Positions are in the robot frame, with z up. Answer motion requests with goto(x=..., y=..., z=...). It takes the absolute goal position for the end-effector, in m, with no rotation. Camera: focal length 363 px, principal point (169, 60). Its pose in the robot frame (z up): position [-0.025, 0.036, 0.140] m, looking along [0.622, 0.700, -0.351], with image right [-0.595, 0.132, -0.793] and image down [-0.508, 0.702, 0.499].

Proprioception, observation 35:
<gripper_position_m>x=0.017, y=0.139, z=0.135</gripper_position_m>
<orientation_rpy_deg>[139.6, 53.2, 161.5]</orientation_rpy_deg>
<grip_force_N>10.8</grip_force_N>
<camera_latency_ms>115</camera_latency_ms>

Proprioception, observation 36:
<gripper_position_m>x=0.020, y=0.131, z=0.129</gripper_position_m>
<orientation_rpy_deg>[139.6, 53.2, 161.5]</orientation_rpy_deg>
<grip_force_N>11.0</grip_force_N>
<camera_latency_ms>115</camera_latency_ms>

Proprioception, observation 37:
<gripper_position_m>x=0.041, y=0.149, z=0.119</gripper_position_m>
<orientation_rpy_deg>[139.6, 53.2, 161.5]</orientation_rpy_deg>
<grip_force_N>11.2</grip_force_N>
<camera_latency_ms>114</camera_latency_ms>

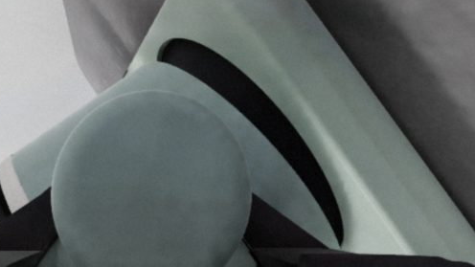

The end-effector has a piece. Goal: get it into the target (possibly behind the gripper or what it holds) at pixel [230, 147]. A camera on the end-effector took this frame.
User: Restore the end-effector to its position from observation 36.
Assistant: goto(x=0.020, y=0.131, z=0.129)
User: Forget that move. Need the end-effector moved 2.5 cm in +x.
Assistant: goto(x=0.066, y=0.149, z=0.119)
